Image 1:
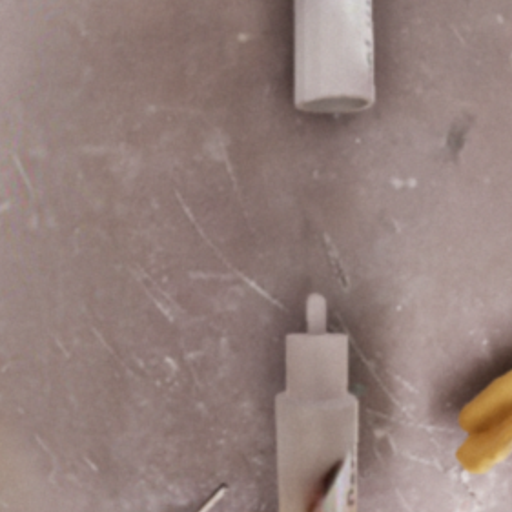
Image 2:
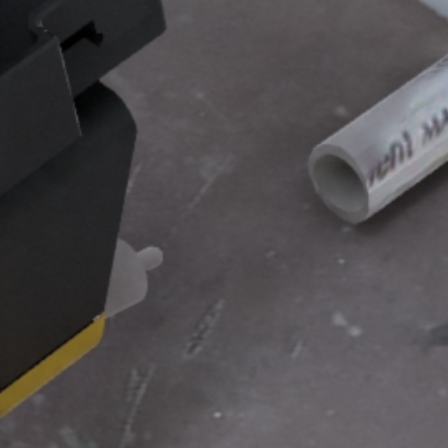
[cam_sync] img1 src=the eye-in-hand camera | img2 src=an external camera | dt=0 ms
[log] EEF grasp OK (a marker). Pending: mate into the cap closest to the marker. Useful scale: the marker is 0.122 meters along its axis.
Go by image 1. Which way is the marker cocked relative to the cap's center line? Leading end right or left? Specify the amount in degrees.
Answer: left, 1 deg
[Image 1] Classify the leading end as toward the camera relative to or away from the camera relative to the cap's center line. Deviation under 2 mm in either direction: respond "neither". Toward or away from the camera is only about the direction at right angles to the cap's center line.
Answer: toward
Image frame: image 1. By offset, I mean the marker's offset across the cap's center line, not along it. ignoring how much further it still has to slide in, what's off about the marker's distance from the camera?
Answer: it's too close
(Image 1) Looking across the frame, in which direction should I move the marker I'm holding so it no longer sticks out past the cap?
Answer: To the right.
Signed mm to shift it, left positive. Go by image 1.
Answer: -3 mm
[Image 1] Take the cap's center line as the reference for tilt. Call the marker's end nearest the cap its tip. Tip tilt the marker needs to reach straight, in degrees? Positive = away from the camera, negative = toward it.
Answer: -13°
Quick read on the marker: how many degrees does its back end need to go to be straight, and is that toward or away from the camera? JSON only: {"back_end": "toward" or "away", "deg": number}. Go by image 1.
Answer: {"back_end": "away", "deg": 13}
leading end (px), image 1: (315, 293)
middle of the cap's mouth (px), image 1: (334, 104)
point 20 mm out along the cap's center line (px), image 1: (334, 207)
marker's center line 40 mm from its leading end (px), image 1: (317, 502)
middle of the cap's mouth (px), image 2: (339, 182)
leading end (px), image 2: (160, 253)
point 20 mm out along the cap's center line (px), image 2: (249, 245)
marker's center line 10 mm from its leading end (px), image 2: (112, 275)
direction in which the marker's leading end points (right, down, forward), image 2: [0.68, -0.36, 0.64]
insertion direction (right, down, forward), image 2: [0.70, -0.52, 0.49]
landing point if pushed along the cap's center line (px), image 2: (321, 141)
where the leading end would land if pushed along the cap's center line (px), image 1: (316, 95)
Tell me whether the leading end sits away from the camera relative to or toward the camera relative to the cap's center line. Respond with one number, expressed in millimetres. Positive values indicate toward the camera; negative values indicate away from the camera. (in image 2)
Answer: 3
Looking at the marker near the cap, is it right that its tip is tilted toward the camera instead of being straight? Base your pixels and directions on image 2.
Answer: No
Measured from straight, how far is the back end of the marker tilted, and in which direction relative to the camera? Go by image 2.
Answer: 10°, toward the camera
